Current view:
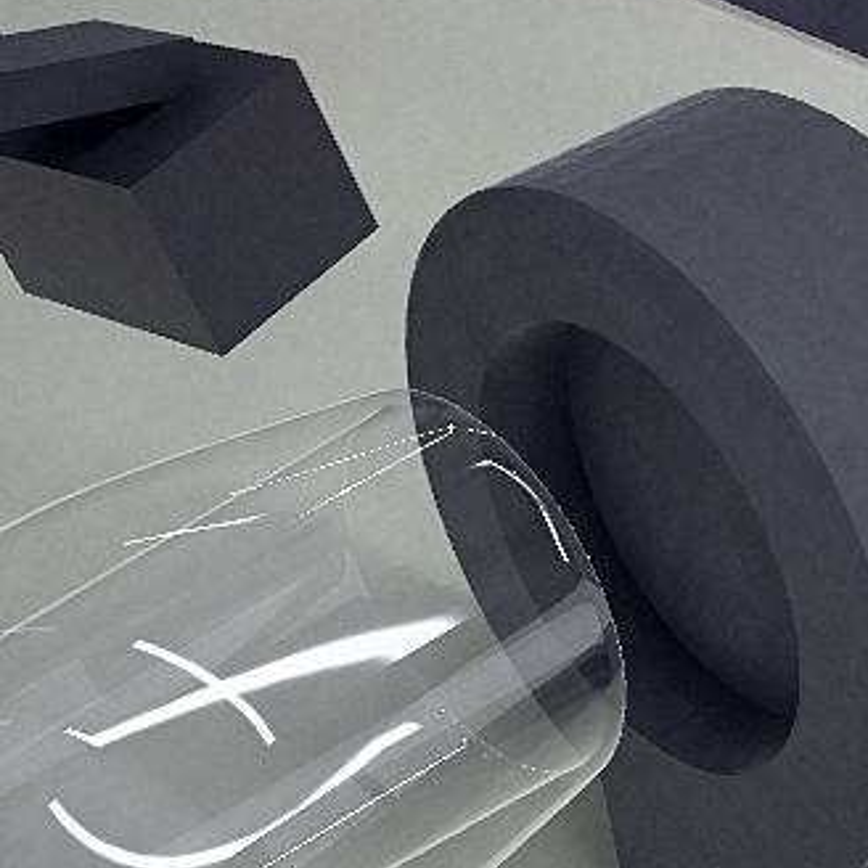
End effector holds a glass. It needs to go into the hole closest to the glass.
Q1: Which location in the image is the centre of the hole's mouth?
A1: (631, 552)
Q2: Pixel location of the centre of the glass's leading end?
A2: (478, 588)
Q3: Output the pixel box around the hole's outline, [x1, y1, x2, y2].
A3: [479, 321, 799, 775]
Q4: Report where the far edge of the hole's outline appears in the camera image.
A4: (534, 604)
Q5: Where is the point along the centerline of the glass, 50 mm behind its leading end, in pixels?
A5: (160, 771)
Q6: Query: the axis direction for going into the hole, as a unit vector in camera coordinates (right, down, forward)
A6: [0.76, -0.44, 0.48]
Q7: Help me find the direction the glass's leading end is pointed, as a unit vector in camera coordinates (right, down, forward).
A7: [0.72, -0.44, 0.54]
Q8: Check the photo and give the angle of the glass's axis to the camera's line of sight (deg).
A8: 60°
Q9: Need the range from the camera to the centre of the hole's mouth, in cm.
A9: 37.2 cm
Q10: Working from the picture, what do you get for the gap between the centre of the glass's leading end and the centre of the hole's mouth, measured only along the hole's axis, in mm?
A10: 23.4 mm
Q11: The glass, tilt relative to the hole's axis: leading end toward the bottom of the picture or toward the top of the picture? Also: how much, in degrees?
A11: Up, 1°
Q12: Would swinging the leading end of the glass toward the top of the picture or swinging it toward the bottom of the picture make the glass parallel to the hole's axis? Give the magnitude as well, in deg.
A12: Down, 1°
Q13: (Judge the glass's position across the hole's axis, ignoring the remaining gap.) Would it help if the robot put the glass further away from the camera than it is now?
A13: Yes
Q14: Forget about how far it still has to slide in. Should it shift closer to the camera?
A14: No
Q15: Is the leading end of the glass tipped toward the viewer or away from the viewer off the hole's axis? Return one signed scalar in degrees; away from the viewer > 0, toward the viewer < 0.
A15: 5
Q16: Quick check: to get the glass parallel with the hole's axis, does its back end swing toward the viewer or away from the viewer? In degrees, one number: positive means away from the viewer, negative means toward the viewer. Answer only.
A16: 5
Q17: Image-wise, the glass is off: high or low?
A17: High
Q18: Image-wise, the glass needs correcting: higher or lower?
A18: Lower
